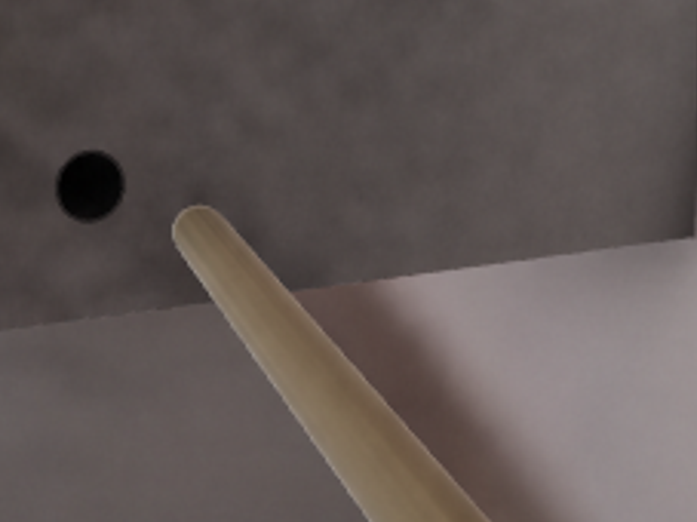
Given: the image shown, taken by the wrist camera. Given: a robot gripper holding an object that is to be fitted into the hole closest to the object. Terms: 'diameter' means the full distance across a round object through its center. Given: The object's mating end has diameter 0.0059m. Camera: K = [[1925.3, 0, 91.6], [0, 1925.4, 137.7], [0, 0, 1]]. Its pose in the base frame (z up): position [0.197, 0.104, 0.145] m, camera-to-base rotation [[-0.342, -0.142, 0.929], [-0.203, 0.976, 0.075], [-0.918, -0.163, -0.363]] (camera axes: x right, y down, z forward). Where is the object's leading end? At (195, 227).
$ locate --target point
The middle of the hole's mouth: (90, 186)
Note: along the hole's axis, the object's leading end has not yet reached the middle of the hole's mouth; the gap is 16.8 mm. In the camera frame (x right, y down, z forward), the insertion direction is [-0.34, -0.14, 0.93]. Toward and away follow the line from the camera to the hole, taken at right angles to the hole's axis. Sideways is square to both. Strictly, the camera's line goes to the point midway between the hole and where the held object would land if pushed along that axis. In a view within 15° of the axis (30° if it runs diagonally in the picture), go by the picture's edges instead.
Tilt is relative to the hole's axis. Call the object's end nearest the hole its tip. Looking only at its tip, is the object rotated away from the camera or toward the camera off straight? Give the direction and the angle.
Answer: Away from the camera, 5°

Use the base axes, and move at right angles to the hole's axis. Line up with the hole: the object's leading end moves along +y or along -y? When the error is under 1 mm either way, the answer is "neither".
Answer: neither

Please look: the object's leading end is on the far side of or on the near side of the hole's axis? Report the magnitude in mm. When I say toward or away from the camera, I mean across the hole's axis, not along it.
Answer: Far side, 5.8 mm

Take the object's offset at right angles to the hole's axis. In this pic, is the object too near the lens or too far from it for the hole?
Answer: Too far

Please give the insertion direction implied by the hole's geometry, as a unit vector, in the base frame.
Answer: [1.00, 0.00, 0.00]

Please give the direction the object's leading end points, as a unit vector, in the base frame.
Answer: [0.98, -0.14, -0.13]

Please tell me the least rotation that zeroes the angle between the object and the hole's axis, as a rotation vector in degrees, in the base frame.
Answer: [0, -8, 8]

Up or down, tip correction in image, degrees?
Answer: Down 10°

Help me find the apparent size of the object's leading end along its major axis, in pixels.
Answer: 53 px

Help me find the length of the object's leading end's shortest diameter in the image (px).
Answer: 49 px

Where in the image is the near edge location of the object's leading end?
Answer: (173, 215)

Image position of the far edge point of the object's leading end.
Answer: (217, 238)

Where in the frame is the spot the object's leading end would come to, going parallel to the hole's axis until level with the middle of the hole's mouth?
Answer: (136, 199)
